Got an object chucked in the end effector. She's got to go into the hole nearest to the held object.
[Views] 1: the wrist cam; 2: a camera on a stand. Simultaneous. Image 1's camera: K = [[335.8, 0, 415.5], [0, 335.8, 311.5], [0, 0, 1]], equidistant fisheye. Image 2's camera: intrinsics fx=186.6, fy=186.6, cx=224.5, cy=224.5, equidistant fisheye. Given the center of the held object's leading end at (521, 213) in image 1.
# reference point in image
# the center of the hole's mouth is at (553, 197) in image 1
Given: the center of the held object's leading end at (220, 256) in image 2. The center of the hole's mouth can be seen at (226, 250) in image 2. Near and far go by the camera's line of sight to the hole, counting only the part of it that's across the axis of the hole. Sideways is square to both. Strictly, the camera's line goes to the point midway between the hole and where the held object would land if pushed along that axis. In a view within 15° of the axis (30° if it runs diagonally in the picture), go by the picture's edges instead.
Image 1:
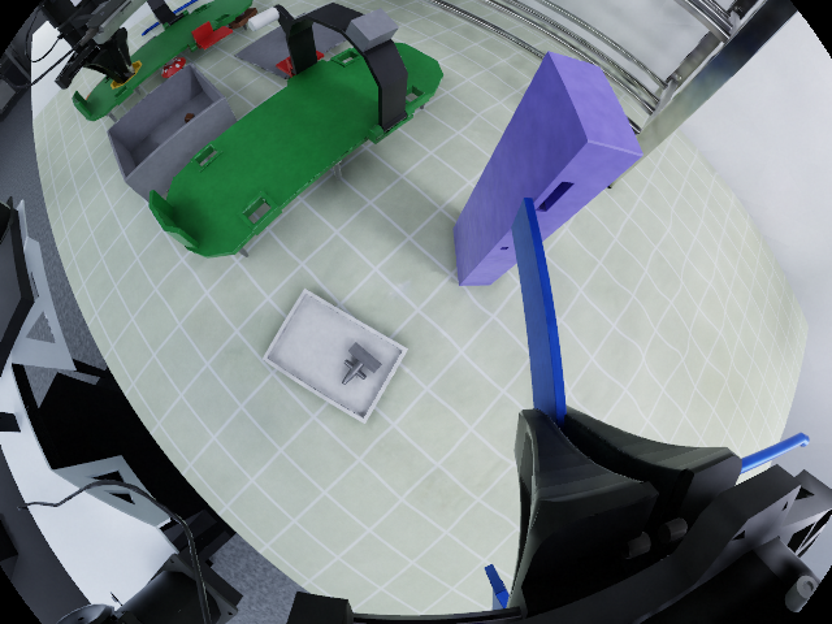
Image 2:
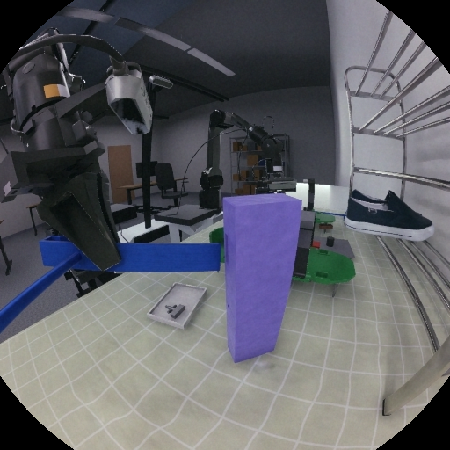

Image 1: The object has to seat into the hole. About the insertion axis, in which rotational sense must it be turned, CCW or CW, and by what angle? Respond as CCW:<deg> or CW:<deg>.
CW:8

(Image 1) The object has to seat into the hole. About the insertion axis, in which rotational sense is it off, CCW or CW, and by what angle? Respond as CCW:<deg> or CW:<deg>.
CCW:8

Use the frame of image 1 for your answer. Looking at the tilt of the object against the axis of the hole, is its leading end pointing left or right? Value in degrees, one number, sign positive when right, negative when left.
-1

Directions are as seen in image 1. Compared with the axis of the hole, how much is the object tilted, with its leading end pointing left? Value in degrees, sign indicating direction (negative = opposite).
1
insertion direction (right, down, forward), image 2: [0.96, -0.12, 0.26]
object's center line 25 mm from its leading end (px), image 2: (190, 257)
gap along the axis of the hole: 2.6 mm
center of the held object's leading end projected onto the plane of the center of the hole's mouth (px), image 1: (520, 208)
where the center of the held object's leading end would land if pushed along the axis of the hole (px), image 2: (223, 256)
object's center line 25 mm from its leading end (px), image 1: (530, 263)
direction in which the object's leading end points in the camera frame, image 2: [0.97, 0.01, 0.26]

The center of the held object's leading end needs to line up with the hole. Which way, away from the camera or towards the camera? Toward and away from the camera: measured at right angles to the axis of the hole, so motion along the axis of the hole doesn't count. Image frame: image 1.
towards

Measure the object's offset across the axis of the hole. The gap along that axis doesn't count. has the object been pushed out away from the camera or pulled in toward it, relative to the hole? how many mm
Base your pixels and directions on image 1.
pushed out away from the camera, 4.0 mm

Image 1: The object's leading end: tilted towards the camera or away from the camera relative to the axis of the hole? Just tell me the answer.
away

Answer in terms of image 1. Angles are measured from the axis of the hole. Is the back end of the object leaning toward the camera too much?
Yes
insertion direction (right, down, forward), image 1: [-0.06, -0.98, 0.19]
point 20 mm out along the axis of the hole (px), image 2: (201, 254)
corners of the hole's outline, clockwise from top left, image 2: (225, 232), (227, 236), (228, 266), (226, 262)
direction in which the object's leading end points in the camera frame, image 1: [-0.03, -0.95, 0.31]
